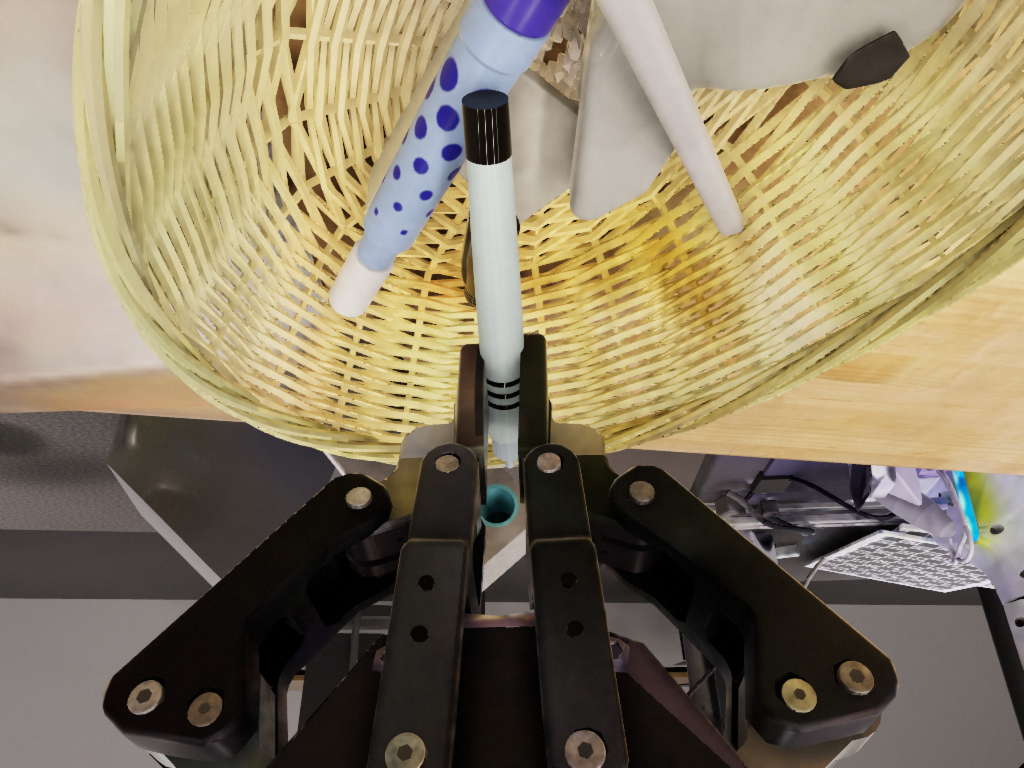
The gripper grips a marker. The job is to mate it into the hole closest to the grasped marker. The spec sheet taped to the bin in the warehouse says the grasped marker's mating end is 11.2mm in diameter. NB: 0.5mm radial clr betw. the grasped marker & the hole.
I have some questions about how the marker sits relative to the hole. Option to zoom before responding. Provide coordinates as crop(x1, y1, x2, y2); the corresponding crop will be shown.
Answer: crop(400, 360, 640, 600)
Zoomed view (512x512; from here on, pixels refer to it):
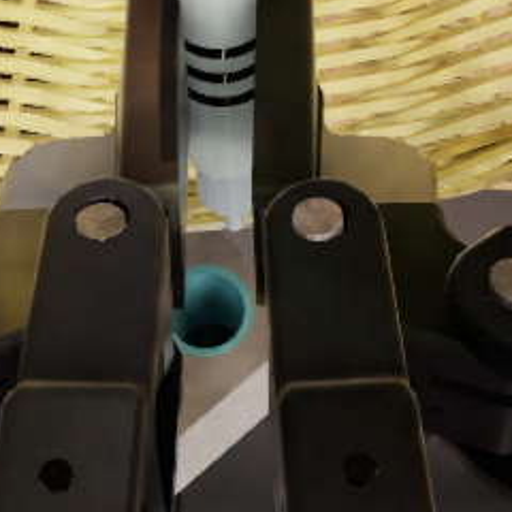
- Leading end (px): [235, 227]
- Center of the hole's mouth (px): [205, 310]
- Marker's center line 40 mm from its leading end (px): [220, 13]
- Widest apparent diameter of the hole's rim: 78 px
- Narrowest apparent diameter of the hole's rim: 75 px
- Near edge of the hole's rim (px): [208, 348]
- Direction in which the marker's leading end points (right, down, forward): [0.04, 0.71, 0.70]
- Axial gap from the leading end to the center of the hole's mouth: 33.8 mm
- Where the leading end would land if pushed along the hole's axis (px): [239, 303]
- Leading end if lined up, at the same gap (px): [196, 235]

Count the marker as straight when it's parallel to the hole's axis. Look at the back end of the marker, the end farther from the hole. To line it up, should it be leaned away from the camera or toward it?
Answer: Toward it

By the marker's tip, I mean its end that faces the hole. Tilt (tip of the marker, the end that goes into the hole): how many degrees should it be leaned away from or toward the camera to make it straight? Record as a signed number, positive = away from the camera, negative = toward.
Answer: 19°
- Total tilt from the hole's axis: 19 deg
